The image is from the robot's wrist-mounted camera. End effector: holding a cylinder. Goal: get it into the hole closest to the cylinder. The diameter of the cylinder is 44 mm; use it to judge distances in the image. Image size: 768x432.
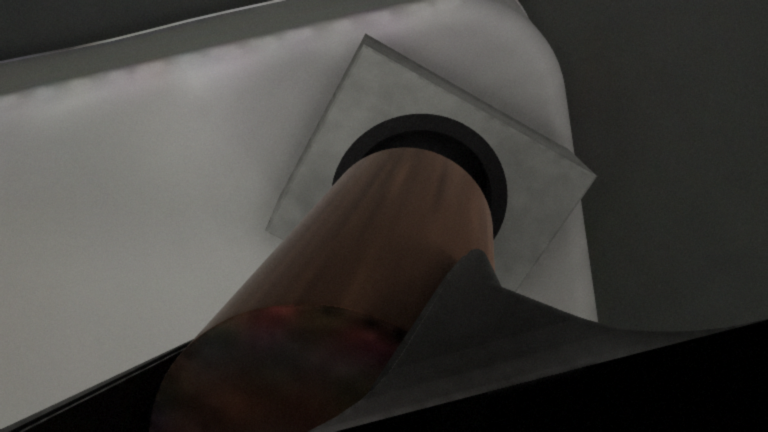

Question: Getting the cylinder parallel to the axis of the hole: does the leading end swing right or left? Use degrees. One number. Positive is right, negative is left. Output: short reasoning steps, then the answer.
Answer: Leading end at (406, 230)
50 mm back along its center line: (377, 312)
If it were straight, that would be at (418, 332)
The difference has a component of 37.7 px left
At about 5.33 px/mm, that's 37.7 / 5.33 = 7.1 mm
Its rear end leans asin(7.1 / 50) = 8° that way, so its leading end points right
=> -8
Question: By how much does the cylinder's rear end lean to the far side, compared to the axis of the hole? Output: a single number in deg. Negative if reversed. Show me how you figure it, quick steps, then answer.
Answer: Leading end at (406, 230)
50 mm back along its center line: (377, 312)
If it were straight, that would be at (418, 332)
The difference has a component of 23.2 px to the near side
At about 4.68 px/mm, that's 23.2 / 4.68 = 5.0 mm
Its rear end leans asin(5.0 / 50) = 6° that way, so its leading end points to the far side
=> -6
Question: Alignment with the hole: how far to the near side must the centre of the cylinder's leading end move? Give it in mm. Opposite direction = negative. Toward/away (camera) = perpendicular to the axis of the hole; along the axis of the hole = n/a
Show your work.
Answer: Leading end at (406, 230), hole at (419, 201)
Gap along the axis ≈ 38.1 mm
Pushed straight in, it lands at (401, 184)
Its miss has a component of 18.8 px to the near side
Scale that way ≈ 3.0 px/mm
Offset = 18.8 / 3.0 = 6.3 mm
=> -6.3
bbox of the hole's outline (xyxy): [346, 130, 491, 266]
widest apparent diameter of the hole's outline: 145 px
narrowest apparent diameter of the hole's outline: 135 px
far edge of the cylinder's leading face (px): (417, 308)
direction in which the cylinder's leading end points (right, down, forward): [0.14, -0.28, 0.95]
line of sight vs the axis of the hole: 20°
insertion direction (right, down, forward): [-0.01, -0.36, 0.93]
